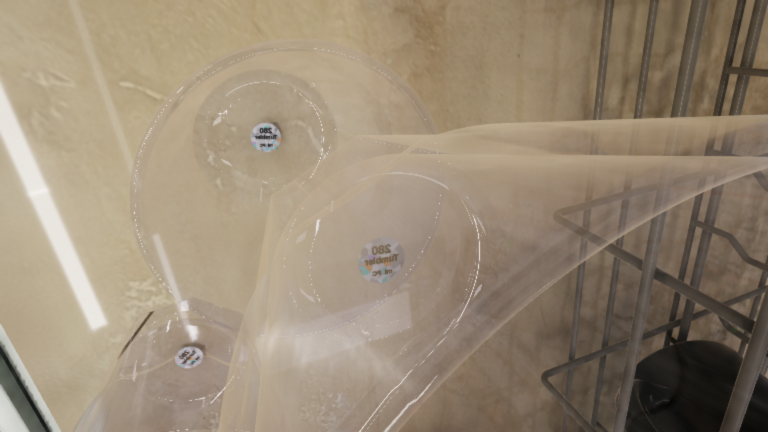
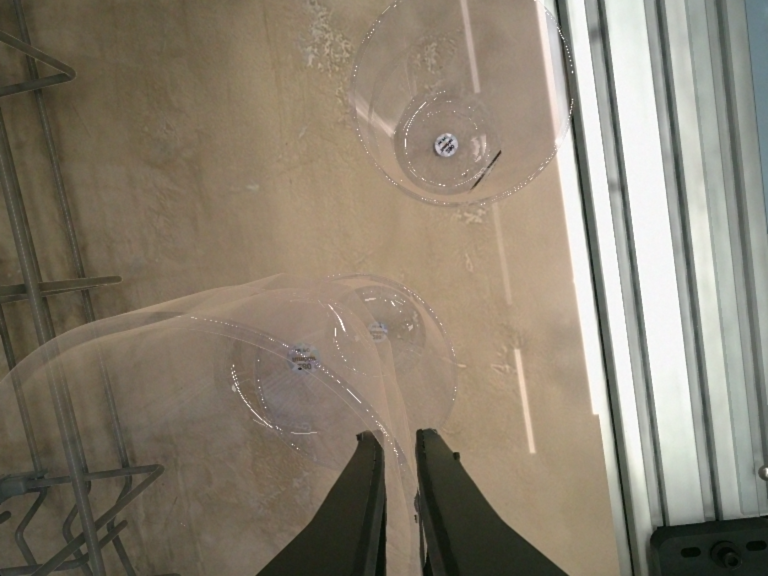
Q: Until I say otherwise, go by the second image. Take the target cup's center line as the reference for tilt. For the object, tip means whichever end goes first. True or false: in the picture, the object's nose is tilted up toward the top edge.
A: True
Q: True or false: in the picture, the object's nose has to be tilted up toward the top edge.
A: False
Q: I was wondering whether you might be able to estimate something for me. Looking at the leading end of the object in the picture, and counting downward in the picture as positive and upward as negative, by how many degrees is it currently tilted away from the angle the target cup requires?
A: -6.5°
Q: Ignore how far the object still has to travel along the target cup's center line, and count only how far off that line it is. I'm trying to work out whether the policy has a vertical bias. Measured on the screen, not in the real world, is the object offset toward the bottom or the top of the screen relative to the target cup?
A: Top
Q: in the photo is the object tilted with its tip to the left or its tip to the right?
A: left
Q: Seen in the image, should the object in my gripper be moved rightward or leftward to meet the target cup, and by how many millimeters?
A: Rightward, 16.2 mm
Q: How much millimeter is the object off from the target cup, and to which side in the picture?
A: 16.2 mm to the left
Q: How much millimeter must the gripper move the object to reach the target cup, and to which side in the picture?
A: 16.2 mm to the right
